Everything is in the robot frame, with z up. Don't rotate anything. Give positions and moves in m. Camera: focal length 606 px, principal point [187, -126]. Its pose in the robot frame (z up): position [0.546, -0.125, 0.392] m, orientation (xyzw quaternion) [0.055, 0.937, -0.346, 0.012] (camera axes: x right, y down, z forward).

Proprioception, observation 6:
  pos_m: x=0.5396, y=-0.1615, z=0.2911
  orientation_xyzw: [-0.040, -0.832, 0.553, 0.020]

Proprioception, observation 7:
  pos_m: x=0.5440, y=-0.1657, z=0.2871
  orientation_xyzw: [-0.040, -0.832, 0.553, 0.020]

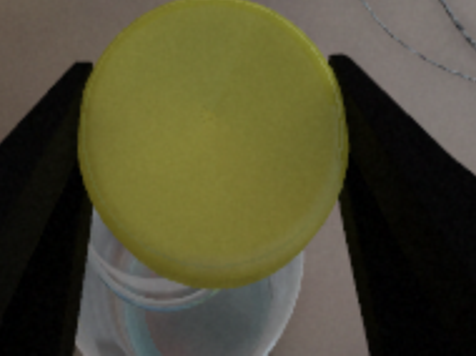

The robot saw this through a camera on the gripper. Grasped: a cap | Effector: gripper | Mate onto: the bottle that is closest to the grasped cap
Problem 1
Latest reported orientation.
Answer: [-0.040, -0.832, 0.553, 0.020]
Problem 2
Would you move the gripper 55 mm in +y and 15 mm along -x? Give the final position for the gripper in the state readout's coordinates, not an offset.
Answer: x=0.5290, y=-0.1107, z=0.2871
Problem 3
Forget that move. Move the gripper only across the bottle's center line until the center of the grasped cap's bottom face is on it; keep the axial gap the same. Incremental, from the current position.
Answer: x=0.0122, y=-0.0032, z=0.0000
